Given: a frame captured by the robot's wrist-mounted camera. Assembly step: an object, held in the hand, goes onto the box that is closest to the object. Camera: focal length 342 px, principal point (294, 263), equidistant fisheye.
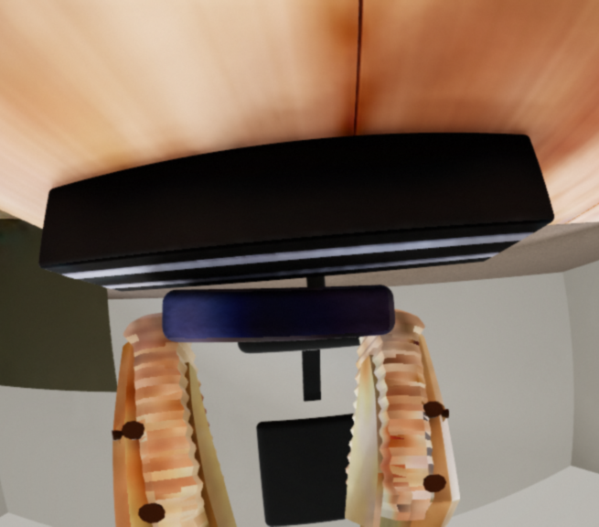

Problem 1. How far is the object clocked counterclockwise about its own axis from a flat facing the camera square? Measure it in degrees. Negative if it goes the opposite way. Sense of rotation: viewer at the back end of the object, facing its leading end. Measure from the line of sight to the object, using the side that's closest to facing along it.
-3
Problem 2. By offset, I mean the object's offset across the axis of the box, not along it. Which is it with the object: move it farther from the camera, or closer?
Move it closer to the camera, 27.4 mm.
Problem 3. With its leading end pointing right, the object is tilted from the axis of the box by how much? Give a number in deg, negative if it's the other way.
1
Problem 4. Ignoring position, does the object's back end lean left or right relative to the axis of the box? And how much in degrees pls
1 degree left
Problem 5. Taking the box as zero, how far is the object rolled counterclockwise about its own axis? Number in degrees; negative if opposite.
-12
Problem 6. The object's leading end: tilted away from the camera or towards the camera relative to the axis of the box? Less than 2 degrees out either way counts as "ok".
ok
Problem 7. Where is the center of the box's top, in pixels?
(287, 266)
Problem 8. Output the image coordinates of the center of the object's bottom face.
(276, 296)
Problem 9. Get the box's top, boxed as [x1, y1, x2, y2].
[36, 221, 557, 293]
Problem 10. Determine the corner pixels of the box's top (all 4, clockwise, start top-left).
(36, 269), (557, 221), (485, 262), (120, 293)
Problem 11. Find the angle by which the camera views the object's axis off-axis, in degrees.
83
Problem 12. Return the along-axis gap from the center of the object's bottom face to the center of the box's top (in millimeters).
6.1
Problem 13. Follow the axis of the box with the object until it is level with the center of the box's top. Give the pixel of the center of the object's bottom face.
(275, 281)
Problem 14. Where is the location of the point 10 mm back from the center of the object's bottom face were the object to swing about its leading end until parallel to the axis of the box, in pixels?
(277, 321)
